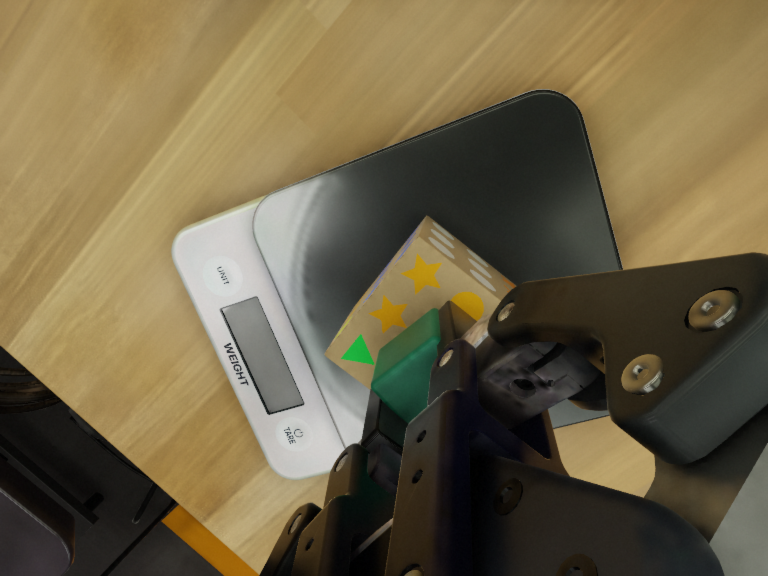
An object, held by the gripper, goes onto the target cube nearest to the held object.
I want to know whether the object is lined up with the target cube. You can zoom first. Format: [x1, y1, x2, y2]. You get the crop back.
[250, 200, 620, 570]
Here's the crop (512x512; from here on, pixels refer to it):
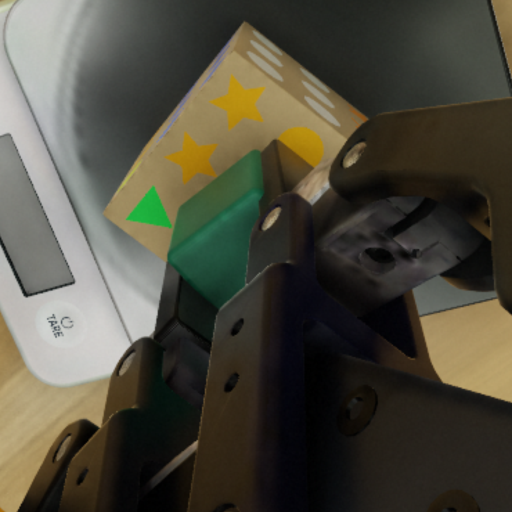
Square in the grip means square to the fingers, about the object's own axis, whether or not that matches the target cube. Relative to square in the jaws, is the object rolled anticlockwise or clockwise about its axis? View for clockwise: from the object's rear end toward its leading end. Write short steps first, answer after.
Across its leading end, its midline runs from (209, 244) to (291, 183)
Square in the fingers, that would run from (215, 249) to (285, 177)
So it's rolled about 9° clockwise
So: Clockwise
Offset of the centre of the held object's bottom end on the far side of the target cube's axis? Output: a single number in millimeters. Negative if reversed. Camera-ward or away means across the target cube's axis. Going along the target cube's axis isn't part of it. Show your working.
Leading end at (249, 214), target cube at (251, 203)
Gap along the axis ≈ 6.9 mm
Pushed straight on, it lands at (250, 203)
Its miss has a component of 0.2 px nearer to the camera
Scale that way ≈ 3.7 px/mm
Offset = 0.2 / 3.7 = 0.1 mm
So: -0.1
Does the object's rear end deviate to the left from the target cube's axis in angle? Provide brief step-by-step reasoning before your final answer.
Leading end at (249, 214)
10 mm back along its center line: (249, 233)
If it were straight, that would be at (247, 231)
The difference has a component of 2.0 px to the right
At about 4.43 px/mm, that's 2.0 / 4.43 = 0.5 mm
Its rear end leans asin(0.5 / 10) = 3° that way, so its leading end points to the left
So: No
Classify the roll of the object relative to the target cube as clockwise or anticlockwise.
Clockwise
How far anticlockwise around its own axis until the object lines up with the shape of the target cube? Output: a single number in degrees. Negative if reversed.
11
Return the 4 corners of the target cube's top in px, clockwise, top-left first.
(233, 48), (414, 191), (267, 341), (100, 214)
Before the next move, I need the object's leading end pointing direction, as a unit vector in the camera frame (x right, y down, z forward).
[0.09, -0.31, 0.95]
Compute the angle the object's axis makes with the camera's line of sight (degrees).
26
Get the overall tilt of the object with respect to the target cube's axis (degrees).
3
